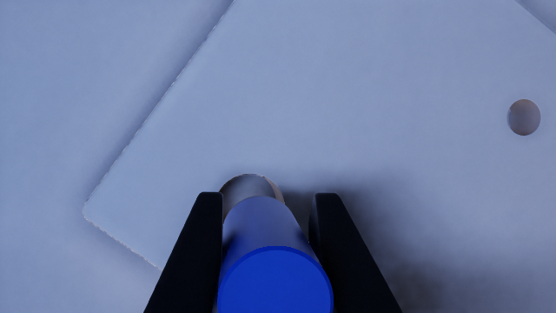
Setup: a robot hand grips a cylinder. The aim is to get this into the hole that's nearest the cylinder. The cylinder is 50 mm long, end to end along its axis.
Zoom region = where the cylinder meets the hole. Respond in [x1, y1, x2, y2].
[170, 103, 380, 313]
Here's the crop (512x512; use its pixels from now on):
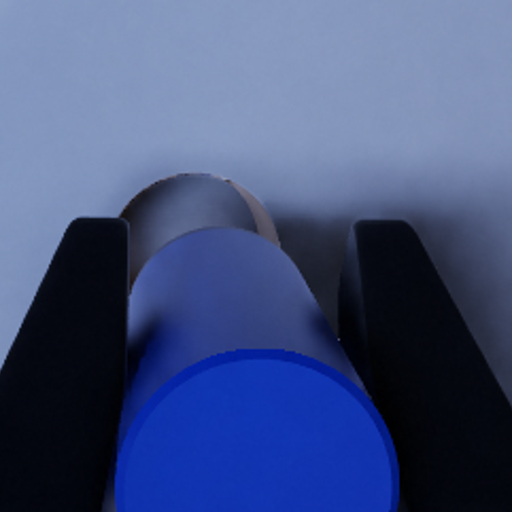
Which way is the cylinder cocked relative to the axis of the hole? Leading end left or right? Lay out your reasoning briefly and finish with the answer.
Leading end at (219, 315)
30 mm back along its center line: (237, 400)
If it were straight, that would be at (272, 380)
The difference has a component of 35.1 px left
At about 14.32 px/mm, that's 35.1 / 14.32 = 2.5 mm
Its back end leans asin(2.5 / 30) = 5° that way, so its leading end points right
Answer: Right
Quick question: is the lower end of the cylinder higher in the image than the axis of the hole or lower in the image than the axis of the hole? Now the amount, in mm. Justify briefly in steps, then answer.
Leading end at (219, 315), hole at (194, 260)
Gap along the axis ≈ 14.4 mm
Pushed straight in, it lands at (201, 293)
Its miss has a component of 33.9 px down in the image
Scale that way ≈ 10.2 px/mm
Offset = 33.9 / 10.2 = 3.3 mm
Answer: Lower, 3.3 mm
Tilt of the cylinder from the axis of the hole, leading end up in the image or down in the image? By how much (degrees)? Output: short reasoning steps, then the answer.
Leading end at (219, 315)
30 mm back along its center line: (237, 400)
If it were straight, that would be at (272, 380)
The difference has a component of 19.5 px down in the image
At about 14.33 px/mm, that's 19.5 / 14.33 = 1.4 mm
Its back end leans asin(1.4 / 30) = 3° that way, so its leading end points up in the image
Answer: Up, 3°
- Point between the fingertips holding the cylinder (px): (216, 253)
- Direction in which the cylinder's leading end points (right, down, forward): [-0.07, -0.08, 0.99]
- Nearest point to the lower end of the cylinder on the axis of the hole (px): (211, 278)
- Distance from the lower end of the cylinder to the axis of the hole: 3.4 mm
